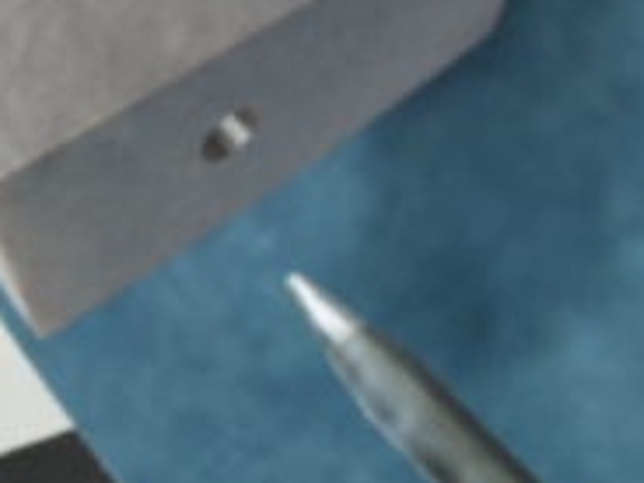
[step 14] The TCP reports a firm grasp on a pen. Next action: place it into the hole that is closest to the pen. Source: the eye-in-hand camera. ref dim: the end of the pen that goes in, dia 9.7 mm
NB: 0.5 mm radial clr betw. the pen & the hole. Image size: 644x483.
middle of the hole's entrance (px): (229, 135)
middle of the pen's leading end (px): (291, 279)
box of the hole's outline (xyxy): [200, 107, 258, 163]
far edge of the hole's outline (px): (239, 147)
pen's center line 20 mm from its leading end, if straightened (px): (390, 383)
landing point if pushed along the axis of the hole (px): (198, 177)
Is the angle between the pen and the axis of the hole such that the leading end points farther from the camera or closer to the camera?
farther
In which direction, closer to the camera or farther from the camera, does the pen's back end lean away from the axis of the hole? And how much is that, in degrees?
6° closer
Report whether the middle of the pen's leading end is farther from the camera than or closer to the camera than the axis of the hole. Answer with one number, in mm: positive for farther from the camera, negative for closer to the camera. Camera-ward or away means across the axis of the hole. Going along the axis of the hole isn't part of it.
3.4
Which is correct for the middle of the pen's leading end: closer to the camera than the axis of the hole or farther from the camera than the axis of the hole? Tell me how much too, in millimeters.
3.4 mm farther
